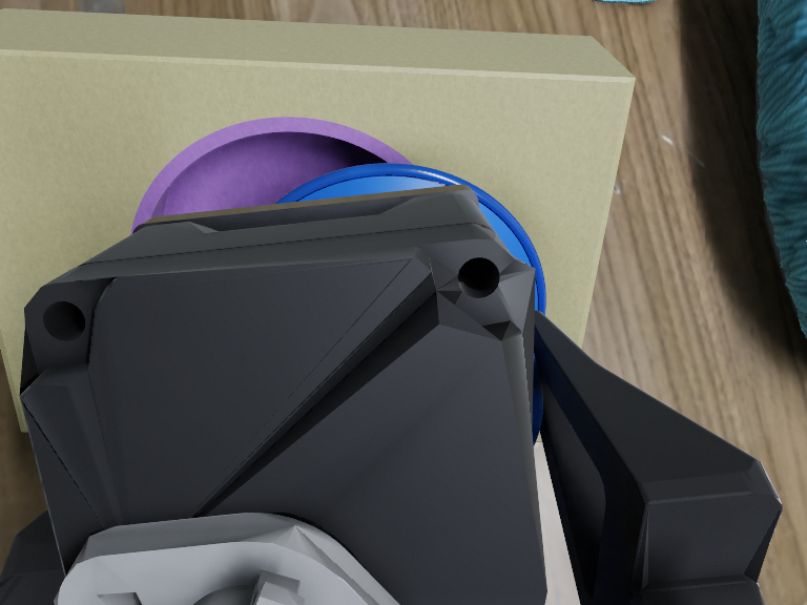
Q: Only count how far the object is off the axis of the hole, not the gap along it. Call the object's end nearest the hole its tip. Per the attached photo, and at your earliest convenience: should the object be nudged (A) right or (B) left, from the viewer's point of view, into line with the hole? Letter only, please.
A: B
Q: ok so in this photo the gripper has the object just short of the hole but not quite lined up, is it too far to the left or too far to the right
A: too far to the right
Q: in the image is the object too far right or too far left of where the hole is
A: too far right
